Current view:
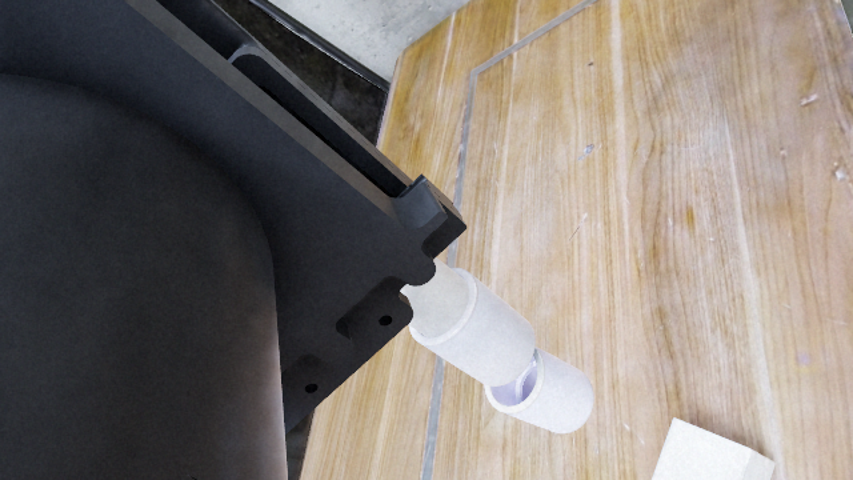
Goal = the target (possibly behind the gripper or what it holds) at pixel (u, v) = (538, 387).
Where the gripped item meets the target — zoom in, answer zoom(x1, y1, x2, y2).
zoom(330, 150, 660, 480)
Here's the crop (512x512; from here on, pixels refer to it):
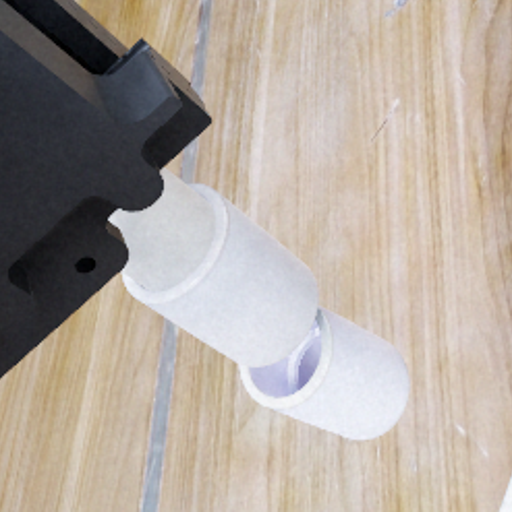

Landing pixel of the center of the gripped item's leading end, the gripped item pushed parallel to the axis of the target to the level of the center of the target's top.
(344, 347)

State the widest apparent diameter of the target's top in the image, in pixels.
88

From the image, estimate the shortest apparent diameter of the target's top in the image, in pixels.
71

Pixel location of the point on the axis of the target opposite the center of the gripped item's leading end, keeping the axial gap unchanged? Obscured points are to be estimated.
(244, 333)

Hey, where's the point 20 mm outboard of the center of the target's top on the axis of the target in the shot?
(283, 350)

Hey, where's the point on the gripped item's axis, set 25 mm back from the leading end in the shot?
(214, 271)

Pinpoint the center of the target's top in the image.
(322, 368)

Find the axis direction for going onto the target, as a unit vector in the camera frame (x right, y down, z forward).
[0.70, 0.42, 0.57]

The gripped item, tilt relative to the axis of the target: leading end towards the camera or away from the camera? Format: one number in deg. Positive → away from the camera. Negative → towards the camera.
1.3

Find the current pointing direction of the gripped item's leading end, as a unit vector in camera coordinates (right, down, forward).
[0.64, 0.52, 0.57]

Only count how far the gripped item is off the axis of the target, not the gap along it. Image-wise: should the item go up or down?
Down

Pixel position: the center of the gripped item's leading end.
(267, 310)

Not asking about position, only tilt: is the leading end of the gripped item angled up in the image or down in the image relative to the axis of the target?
down

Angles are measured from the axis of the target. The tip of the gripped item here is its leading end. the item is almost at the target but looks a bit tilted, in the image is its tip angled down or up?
its tip is angled down.

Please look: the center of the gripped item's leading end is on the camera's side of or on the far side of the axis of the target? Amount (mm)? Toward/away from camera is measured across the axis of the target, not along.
4 mm to the camera's side

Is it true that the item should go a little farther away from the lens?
Yes
